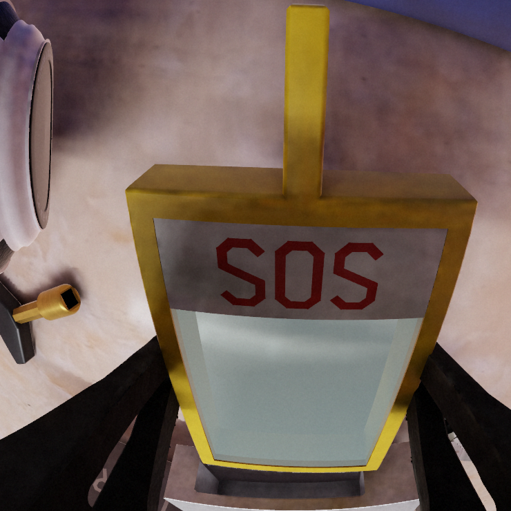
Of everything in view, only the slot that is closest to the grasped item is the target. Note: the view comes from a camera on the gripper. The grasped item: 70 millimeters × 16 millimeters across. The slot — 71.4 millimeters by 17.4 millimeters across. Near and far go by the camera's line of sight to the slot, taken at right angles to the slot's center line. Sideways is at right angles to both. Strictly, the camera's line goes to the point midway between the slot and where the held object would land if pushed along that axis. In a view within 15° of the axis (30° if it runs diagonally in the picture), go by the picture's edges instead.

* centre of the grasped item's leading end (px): (290, 456)
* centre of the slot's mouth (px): (277, 480)
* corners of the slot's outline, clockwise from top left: (200, 458), (362, 459), (365, 495), (193, 491)
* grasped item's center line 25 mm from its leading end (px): (291, 429)
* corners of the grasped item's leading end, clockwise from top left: (208, 432), (374, 439), (378, 470), (201, 463)
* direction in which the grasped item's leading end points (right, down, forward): [-0.03, 0.94, 0.34]
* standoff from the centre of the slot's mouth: 12.1 mm
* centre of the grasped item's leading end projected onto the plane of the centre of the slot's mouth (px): (293, 464)
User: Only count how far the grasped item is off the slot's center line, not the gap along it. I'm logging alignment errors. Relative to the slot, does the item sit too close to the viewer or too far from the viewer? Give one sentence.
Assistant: It sits too far from the viewer.
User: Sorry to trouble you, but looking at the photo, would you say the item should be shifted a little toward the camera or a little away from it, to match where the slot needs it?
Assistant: toward
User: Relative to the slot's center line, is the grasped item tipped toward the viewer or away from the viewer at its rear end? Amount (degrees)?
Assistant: 1° away
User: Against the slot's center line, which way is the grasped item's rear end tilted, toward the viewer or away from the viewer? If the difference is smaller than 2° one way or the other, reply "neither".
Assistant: neither
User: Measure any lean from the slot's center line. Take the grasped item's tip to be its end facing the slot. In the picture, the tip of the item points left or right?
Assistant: left
